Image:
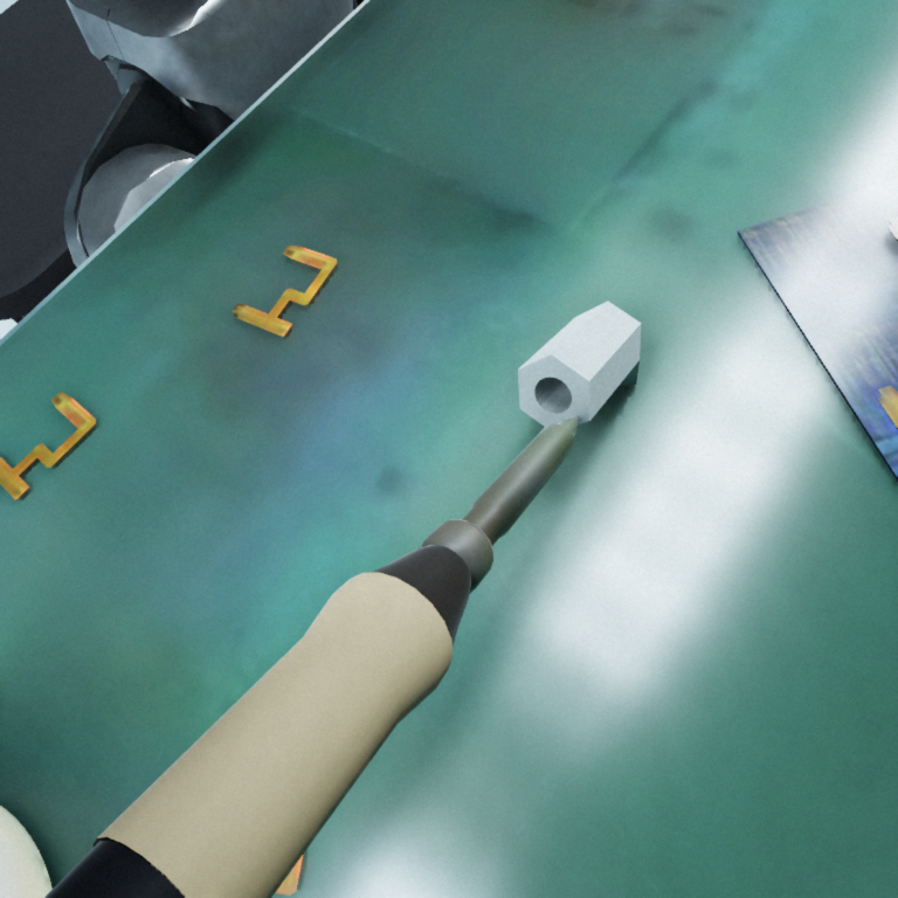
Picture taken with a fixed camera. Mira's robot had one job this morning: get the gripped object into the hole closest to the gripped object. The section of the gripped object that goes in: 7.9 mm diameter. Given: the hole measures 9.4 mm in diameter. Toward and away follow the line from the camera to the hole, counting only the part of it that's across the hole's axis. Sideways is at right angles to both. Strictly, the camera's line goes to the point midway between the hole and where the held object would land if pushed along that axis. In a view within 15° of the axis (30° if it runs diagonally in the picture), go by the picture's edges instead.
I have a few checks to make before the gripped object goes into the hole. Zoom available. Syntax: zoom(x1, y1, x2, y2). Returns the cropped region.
zoom(500, 290, 670, 460)
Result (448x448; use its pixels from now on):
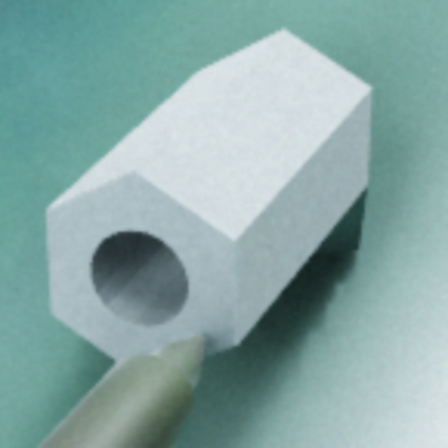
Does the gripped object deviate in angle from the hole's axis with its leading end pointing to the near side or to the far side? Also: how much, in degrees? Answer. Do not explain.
Far side, 5°
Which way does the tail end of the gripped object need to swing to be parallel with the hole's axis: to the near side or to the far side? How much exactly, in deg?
Far side, 5°
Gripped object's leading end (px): (198,341)
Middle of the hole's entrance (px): (138,278)
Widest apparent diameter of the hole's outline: 105 px
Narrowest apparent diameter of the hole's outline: 86 px
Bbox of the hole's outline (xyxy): [90, 230, 188, 326]
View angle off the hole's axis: 35°
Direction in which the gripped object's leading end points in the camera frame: [0.48, -0.43, 0.77]
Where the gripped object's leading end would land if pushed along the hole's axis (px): (209,328)
